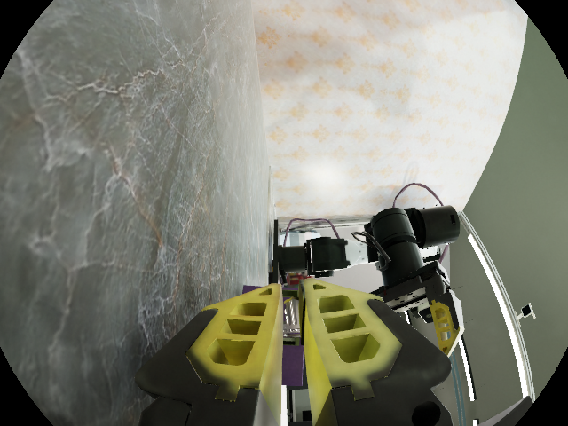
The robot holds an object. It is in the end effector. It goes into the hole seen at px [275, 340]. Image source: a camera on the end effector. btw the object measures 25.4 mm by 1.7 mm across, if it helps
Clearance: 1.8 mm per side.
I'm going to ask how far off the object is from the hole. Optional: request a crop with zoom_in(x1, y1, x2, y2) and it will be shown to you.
zoom_in(240, 250, 390, 400)
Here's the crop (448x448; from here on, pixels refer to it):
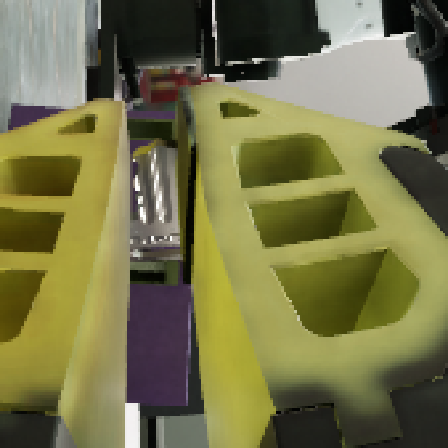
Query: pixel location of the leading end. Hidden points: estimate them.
(167, 256)
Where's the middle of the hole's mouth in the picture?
(108, 269)
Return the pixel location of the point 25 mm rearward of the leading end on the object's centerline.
(163, 212)
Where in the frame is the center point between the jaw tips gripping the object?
(152, 117)
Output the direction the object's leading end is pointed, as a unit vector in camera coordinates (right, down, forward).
[0.08, 0.79, 0.61]
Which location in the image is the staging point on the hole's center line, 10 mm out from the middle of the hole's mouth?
(104, 264)
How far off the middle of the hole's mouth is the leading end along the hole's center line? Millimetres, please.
Hard to tell from nearly end-on: probably 10 to 29 mm. A side view would help.
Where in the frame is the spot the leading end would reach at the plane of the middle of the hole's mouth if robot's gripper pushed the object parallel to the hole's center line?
(168, 271)
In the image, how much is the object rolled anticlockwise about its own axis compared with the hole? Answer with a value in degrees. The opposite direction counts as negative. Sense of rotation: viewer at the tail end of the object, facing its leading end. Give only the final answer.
+6
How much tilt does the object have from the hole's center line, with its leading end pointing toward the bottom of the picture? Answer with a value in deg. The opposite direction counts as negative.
+11
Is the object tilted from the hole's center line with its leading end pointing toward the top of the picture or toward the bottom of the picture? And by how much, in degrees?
Down, 11 degrees
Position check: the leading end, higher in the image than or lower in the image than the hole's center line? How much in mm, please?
Lower, 0.5 mm
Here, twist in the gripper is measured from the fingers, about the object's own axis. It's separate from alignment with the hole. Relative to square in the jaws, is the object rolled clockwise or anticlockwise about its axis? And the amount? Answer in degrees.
Anticlockwise, 1 degree
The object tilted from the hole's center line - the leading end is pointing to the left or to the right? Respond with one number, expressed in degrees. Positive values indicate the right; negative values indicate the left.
+1
